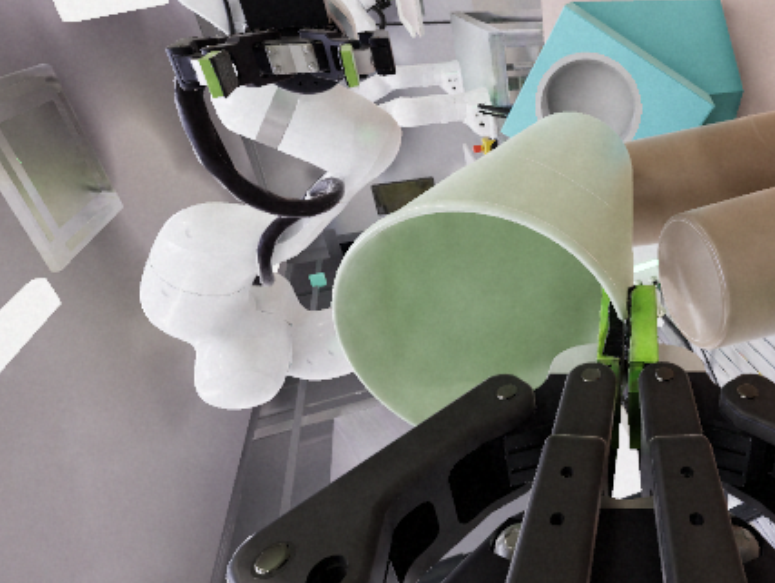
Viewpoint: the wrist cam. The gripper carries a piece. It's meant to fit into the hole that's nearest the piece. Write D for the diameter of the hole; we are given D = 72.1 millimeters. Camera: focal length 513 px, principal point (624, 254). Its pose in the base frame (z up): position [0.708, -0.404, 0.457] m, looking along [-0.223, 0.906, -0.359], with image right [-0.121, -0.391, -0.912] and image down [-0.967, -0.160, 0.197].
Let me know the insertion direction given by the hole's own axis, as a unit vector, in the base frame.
[0.28, 0.86, -0.43]
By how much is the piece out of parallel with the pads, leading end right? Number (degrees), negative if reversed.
4
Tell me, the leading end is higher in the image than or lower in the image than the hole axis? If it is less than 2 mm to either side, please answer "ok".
Lower
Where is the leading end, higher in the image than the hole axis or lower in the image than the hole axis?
Lower
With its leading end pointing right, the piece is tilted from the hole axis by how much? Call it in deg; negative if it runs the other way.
3
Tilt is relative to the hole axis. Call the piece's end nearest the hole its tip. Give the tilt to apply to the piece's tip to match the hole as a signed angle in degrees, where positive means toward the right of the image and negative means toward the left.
-3°
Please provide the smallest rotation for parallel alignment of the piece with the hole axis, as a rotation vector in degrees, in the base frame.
[3, -2, -1]
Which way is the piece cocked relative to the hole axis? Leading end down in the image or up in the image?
Down
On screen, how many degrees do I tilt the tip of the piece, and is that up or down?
2°, up
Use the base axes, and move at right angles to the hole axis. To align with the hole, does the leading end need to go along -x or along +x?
+x
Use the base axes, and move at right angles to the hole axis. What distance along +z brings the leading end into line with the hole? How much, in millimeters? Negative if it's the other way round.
2
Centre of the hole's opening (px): (588, 109)
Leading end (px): (573, 170)
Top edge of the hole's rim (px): (586, 58)
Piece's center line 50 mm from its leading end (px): (556, 203)
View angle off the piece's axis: 21 degrees
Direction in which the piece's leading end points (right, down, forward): [0.08, -0.46, 0.88]
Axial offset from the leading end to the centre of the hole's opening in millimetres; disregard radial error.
Can't tell exactly when looking along the axis: roughly 102 to 144 mm. A look from the side would settle it.
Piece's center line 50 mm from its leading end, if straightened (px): (562, 206)
